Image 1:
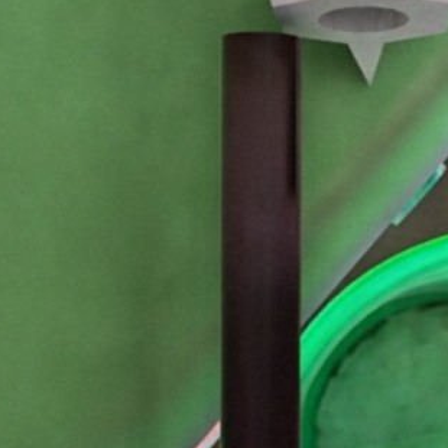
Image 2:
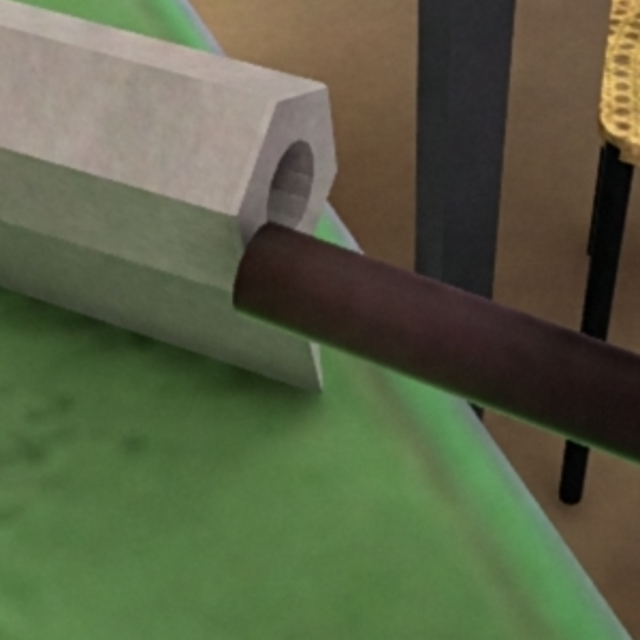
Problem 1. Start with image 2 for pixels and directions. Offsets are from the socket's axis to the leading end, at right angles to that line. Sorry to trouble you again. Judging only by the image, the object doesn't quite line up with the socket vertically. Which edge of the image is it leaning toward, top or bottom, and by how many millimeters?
Bottom, 6.6 mm
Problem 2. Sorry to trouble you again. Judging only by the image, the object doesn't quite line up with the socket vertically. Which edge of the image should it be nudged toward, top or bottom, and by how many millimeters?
Top, 6.6 mm
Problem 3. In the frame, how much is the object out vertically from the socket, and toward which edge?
6.6 mm, toward the bottom edge
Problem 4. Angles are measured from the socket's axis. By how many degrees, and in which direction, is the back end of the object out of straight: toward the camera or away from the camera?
3.1°, away from the camera
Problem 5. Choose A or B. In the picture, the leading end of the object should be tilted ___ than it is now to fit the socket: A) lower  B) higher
A
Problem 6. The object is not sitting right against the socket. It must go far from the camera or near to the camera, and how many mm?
Far from the camera, by 6.9 mm.
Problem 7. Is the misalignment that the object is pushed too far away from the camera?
No
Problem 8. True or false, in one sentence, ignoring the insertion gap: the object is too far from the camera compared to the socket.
False, it is not too far from the camera.
